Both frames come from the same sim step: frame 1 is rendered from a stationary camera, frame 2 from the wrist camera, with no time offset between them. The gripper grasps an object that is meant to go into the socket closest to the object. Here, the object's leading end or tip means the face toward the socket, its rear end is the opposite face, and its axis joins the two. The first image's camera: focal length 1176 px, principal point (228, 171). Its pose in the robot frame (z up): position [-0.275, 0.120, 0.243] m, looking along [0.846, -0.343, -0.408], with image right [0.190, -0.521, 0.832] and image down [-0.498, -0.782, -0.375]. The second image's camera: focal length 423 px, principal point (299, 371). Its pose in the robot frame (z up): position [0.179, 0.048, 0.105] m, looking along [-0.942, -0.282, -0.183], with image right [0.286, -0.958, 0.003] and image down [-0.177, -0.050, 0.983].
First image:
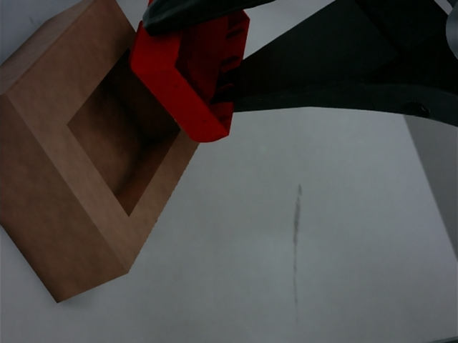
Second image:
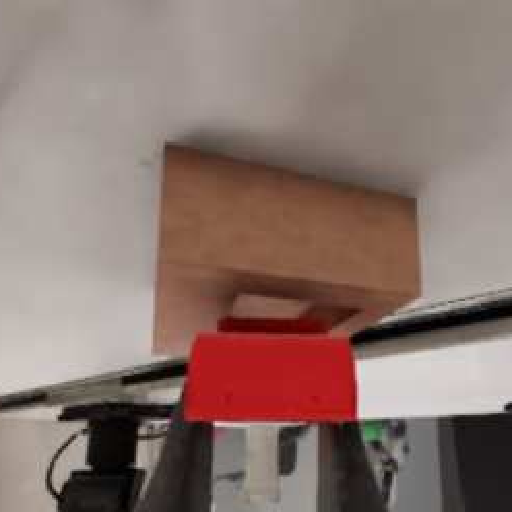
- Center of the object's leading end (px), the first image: (156, 68)
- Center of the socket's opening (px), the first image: (128, 127)
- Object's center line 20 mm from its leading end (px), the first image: (204, 45)
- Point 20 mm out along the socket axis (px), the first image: (179, 102)
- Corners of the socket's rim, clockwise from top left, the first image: (128, 47), (181, 129), (128, 217), (66, 124)
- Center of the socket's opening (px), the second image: (272, 332)
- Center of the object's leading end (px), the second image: (272, 330)
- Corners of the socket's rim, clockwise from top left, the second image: (240, 293), (364, 309), (291, 356), (206, 349)
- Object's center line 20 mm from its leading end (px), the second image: (271, 406)
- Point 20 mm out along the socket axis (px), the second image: (271, 393)
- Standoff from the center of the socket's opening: 7 mm
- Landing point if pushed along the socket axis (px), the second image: (272, 304)
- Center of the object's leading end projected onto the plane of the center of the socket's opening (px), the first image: (139, 76)

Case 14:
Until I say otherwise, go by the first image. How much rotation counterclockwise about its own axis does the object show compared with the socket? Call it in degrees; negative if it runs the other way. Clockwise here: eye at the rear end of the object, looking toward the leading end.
16

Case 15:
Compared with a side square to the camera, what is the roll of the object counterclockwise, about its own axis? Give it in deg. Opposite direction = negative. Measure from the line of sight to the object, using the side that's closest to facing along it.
29

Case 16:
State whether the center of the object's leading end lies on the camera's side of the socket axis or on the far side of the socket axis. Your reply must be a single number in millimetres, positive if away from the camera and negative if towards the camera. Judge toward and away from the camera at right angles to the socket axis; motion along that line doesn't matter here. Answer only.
24

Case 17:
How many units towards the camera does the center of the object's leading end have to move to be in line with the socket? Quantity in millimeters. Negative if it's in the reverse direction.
24

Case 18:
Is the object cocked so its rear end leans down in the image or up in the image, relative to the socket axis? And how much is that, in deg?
Down, 1°

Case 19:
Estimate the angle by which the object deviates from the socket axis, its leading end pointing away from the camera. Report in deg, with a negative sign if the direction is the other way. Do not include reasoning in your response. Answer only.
3

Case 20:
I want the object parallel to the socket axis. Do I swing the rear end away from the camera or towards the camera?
Away

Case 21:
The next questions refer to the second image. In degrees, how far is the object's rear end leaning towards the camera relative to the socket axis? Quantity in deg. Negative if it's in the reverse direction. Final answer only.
-3

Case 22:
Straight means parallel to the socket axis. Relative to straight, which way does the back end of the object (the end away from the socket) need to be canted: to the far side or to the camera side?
Camera side
